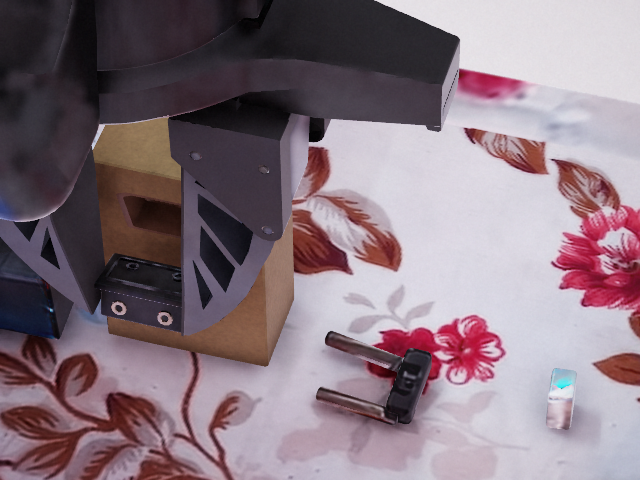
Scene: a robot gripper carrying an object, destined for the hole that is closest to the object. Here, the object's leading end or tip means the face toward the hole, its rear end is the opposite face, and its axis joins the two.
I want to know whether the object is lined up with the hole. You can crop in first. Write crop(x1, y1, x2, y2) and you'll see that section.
crop(100, 160, 300, 360)
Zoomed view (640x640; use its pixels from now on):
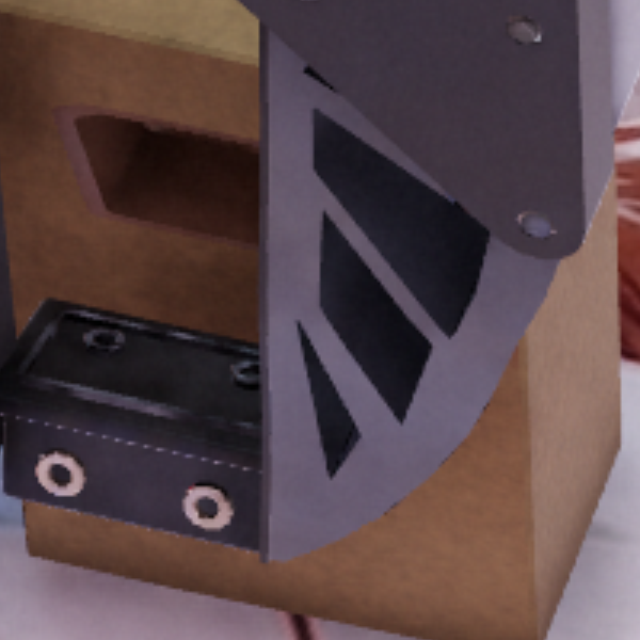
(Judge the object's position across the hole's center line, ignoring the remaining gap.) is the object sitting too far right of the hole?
yes
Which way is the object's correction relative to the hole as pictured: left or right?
Left
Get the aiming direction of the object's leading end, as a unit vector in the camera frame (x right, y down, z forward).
[0.27, -0.50, 0.82]
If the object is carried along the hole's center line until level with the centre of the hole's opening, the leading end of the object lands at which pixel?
[240, 287]
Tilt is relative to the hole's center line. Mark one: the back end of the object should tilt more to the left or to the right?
right
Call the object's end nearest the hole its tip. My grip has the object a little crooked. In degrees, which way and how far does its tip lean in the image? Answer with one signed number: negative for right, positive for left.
-5.2°
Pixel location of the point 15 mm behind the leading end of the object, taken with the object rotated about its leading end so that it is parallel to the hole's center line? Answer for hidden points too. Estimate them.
[135, 520]
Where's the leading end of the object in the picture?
[198, 379]
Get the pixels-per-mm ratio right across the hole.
12.8
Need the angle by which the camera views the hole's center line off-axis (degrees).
51.1°
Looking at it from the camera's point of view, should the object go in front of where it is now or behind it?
front
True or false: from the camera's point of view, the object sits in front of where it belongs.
False
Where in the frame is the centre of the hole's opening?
[239, 192]
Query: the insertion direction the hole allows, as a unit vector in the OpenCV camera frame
[0.28, -0.71, 0.64]
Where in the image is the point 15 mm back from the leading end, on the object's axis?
[134, 479]
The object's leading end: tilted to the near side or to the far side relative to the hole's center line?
Far side
